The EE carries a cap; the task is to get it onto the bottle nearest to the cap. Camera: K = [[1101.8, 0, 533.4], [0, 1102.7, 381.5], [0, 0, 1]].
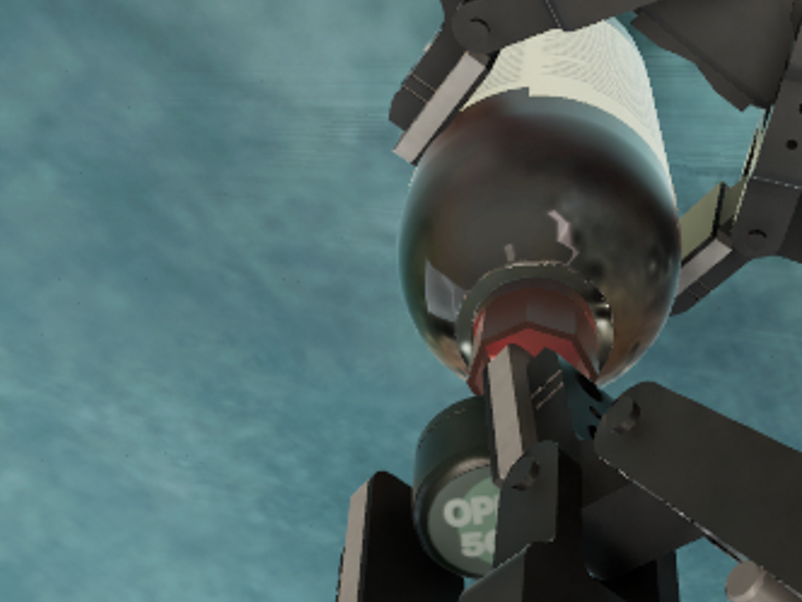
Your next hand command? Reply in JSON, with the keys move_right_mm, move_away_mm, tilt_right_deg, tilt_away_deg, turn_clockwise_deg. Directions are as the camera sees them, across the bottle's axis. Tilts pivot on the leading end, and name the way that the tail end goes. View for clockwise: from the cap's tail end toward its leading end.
{"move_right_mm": 6.1, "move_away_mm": -13.5, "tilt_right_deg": -6, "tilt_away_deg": 1, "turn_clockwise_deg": 0}
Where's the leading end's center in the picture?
(492, 460)
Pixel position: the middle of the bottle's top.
(532, 379)
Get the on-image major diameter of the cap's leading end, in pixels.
158 px
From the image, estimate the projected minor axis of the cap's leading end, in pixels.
129 px
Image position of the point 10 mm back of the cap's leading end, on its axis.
(495, 491)
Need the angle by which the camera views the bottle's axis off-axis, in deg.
31 deg
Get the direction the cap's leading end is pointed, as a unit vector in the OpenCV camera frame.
[-0.08, -0.51, 0.86]
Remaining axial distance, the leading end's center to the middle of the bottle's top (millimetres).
7.9 mm
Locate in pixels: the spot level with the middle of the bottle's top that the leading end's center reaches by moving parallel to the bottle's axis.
(495, 436)
